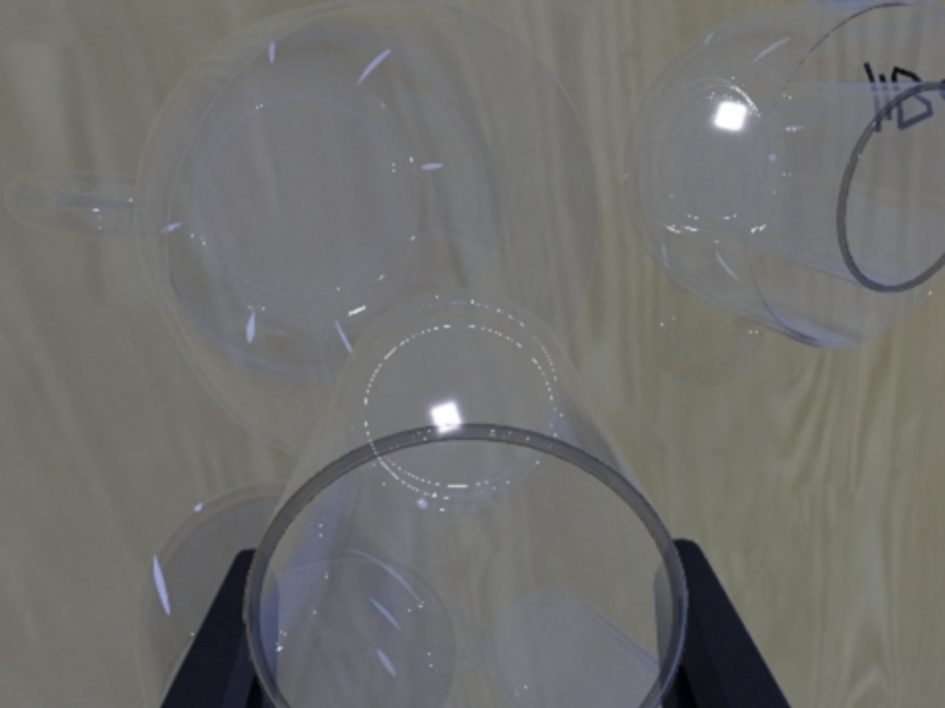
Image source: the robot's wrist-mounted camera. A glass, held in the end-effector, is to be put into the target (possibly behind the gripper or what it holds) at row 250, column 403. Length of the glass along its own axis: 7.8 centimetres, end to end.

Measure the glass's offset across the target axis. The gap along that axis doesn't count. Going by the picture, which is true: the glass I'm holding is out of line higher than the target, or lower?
lower
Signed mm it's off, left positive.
-2.0 mm
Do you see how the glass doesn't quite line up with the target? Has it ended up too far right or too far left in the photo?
It's ended up too far right.
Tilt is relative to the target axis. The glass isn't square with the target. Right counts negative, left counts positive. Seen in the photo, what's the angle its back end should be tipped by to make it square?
-26°
